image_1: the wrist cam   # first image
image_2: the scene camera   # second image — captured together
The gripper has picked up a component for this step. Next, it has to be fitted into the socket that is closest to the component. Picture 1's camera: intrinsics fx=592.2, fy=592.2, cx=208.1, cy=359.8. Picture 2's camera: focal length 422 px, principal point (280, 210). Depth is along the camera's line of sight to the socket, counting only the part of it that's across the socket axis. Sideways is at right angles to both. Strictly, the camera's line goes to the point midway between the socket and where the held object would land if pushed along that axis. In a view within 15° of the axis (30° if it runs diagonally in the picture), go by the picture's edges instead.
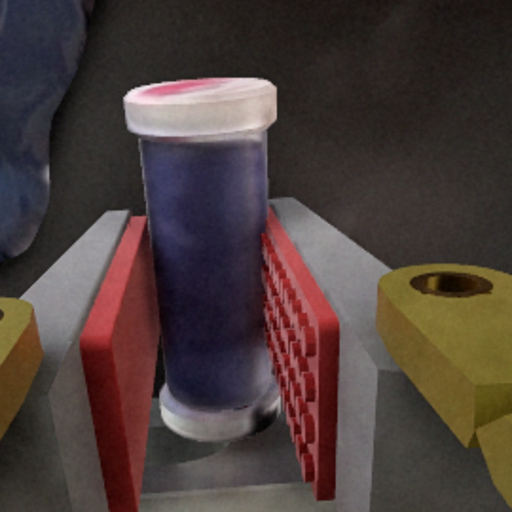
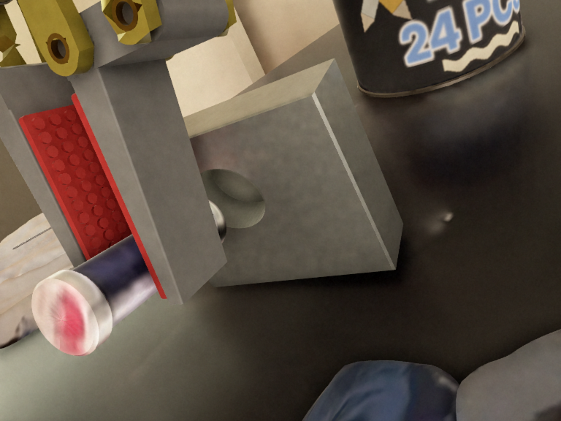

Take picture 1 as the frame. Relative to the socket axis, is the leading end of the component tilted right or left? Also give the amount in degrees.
Right, 2 degrees
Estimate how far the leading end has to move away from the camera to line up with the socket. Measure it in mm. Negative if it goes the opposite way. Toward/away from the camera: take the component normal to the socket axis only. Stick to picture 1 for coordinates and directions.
-4.3
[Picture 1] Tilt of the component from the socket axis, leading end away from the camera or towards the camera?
Away
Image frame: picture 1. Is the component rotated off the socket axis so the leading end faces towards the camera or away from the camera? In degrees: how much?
Away, 23 degrees
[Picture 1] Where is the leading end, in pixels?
(221, 411)
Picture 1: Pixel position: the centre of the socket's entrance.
(156, 444)
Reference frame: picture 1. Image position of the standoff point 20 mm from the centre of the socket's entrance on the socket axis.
(148, 338)
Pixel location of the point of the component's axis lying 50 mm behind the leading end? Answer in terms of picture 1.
(204, 144)
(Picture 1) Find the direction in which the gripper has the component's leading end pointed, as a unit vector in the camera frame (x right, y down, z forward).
[0.06, 0.85, 0.53]
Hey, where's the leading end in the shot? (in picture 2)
(200, 223)
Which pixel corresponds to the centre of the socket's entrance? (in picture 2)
(227, 200)
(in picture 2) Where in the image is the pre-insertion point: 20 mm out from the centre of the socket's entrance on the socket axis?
(200, 240)
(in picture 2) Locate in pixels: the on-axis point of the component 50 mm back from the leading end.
(79, 286)
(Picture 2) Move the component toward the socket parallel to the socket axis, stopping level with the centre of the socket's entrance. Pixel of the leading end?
(205, 215)
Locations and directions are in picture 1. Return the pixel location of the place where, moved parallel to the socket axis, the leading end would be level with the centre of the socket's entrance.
(222, 433)
